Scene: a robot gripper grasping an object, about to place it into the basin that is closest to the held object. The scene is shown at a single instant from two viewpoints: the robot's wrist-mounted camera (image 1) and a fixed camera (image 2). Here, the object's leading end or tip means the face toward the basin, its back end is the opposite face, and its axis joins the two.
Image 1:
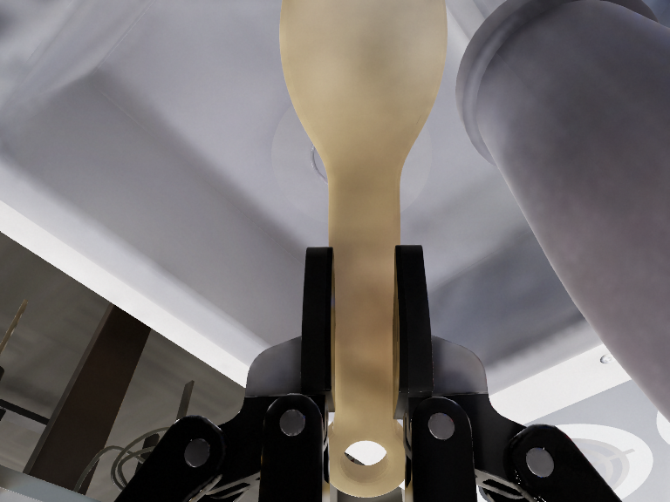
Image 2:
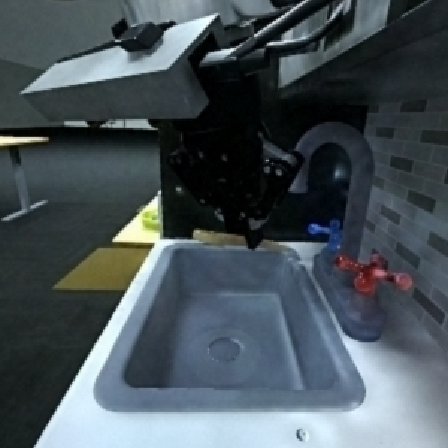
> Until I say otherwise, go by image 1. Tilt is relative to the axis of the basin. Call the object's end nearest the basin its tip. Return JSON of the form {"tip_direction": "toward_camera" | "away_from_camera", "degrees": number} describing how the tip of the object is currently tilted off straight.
{"tip_direction": "away_from_camera", "degrees": 21}

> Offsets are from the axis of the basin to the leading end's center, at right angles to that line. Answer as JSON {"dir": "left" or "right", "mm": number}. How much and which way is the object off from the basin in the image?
{"dir": "right", "mm": 2.0}

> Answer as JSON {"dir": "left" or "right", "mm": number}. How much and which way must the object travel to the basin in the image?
{"dir": "left", "mm": 2.0}

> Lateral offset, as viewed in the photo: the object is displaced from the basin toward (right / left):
Right

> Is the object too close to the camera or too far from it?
Too close

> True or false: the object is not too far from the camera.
True
